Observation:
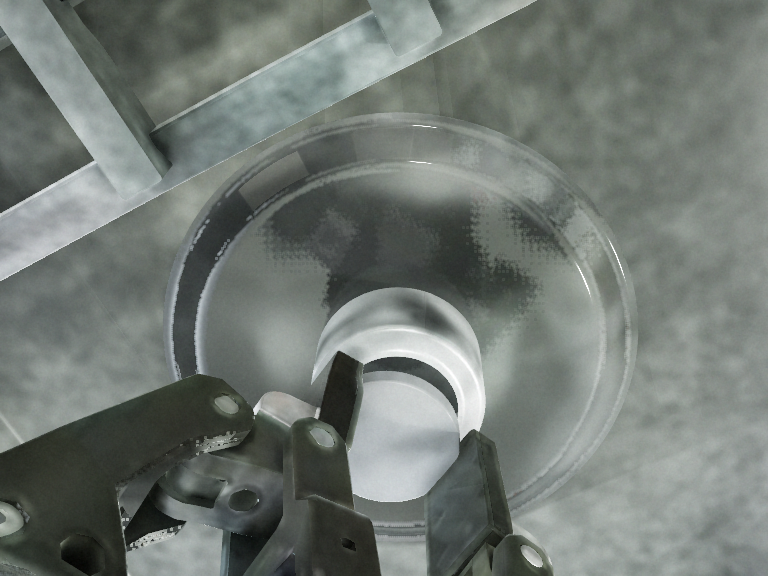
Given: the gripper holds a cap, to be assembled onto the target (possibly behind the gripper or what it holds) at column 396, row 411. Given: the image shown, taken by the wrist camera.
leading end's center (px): [388, 431]
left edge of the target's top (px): [330, 407]
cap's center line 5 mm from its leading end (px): [387, 443]
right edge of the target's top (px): [461, 414]
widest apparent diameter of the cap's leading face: 141 px
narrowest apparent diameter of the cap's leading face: 119 px
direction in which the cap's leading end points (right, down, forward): [0.06, -0.40, 0.92]
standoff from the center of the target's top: 5.3 mm
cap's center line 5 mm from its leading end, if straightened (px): [387, 442]

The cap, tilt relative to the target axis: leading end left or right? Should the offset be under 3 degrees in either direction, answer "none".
none

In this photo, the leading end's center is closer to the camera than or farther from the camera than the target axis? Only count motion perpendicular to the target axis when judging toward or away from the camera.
farther
